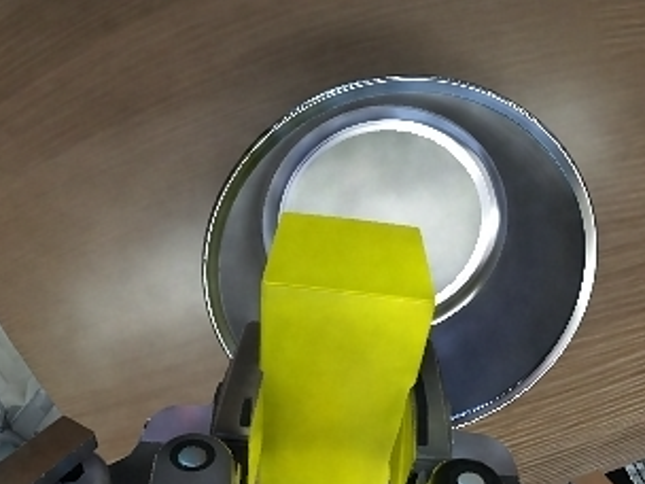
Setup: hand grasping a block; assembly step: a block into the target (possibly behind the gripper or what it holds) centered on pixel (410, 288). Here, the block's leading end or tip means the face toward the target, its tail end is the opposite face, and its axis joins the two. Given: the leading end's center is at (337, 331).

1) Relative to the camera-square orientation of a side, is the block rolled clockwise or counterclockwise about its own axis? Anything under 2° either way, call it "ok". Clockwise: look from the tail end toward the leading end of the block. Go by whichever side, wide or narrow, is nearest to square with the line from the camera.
Clockwise
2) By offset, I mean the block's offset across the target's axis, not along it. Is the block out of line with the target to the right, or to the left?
left
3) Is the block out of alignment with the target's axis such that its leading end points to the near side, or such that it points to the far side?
Near side
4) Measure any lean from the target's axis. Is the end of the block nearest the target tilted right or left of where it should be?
right
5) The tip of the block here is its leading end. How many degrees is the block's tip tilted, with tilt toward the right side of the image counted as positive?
6°
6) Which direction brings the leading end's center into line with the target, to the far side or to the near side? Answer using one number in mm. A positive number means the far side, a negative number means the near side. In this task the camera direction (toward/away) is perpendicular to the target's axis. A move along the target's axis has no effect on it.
7.4
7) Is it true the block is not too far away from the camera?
Yes
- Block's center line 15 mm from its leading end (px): (334, 372)
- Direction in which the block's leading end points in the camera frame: [0.07, -0.61, 0.79]
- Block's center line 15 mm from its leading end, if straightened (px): (341, 368)
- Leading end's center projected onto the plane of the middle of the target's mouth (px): (332, 283)
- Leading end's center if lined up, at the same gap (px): (428, 336)
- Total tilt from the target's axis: 7°
